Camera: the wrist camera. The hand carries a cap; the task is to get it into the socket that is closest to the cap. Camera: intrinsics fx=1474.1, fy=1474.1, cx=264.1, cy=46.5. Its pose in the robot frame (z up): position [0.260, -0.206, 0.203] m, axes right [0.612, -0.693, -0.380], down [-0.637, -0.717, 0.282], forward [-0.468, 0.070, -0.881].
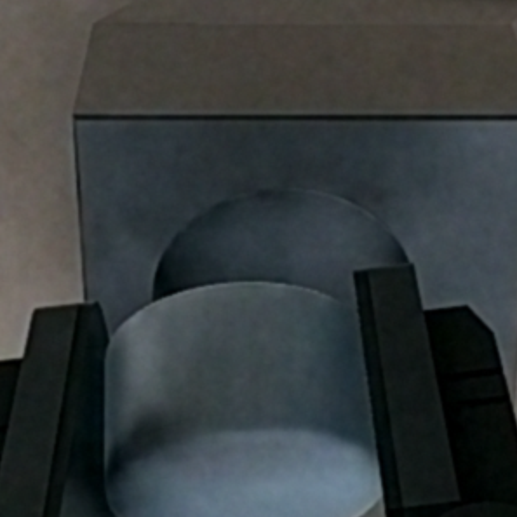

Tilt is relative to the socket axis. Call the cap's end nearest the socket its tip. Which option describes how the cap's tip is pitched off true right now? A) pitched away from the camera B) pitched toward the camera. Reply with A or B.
B

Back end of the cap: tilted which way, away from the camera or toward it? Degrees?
Away from the camera, 23.3°

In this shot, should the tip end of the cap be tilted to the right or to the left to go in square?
It should be tilted to the right.

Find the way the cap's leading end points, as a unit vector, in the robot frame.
[0.15, 0.64, -0.76]

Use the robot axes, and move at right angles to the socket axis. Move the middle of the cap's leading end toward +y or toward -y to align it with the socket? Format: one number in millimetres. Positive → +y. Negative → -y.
-10

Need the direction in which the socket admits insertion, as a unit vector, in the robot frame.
[-0.13, 0.39, -0.91]

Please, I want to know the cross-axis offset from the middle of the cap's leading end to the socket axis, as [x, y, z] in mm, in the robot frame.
[-4.1, -9.5, -3.4]

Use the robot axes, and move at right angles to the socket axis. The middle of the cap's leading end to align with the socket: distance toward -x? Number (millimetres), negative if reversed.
4

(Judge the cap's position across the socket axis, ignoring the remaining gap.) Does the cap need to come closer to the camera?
No.

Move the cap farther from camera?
Yes

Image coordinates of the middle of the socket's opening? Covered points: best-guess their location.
(283, 299)

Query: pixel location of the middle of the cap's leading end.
(238, 348)

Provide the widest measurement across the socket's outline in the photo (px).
263 px

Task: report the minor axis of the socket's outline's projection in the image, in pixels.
214 px

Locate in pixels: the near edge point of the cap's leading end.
(240, 278)

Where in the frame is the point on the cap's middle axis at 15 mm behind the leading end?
(246, 476)

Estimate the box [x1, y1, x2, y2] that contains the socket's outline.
[152, 187, 414, 403]

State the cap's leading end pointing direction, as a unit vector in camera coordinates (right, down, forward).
[-0.07, -0.76, 0.64]

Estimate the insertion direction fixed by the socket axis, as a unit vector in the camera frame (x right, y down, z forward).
[0.00, -0.45, 0.89]

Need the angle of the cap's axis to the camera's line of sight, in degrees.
61.5°

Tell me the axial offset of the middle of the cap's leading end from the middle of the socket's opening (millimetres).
22 mm

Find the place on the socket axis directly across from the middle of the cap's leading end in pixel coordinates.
(286, 415)

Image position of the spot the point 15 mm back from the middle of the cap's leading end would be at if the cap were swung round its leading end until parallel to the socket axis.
(237, 441)

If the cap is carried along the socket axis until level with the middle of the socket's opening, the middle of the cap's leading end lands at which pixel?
(240, 237)
